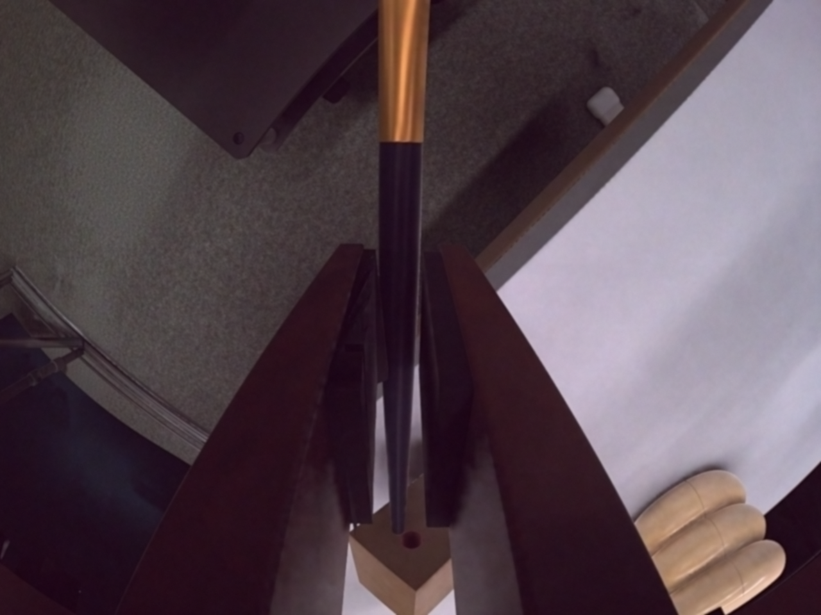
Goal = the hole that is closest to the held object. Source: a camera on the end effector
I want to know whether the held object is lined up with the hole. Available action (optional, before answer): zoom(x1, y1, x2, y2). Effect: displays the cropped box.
zoom(360, 470, 470, 580)
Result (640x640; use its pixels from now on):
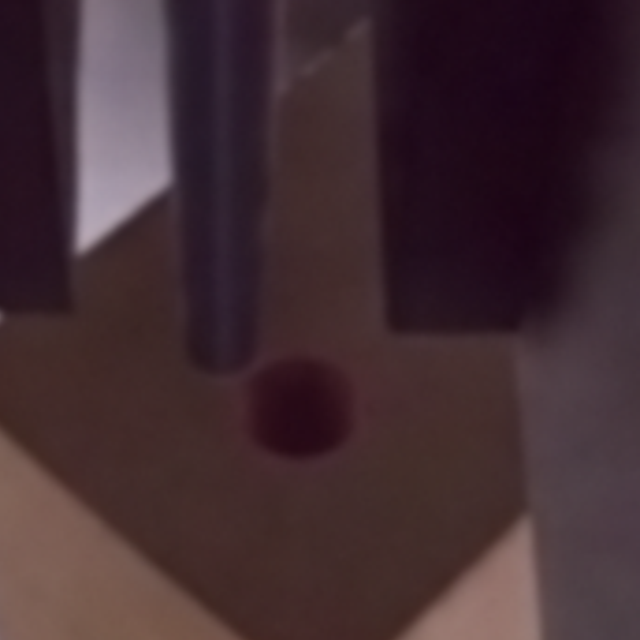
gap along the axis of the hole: 12 mm
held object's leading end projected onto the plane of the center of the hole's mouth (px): (224, 456)
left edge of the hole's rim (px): (237, 407)
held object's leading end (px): (222, 360)
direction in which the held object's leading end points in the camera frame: [-0.02, 0.90, 0.44]
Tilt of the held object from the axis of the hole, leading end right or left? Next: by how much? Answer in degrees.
0°
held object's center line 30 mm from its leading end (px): (220, 37)
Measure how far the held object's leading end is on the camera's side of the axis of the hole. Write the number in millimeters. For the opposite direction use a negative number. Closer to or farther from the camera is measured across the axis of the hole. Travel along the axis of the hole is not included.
+4
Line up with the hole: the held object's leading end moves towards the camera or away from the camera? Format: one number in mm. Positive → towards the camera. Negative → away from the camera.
-4
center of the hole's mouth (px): (299, 407)
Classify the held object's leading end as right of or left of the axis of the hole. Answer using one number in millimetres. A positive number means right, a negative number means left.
-4
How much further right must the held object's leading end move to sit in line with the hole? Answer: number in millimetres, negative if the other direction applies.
+4
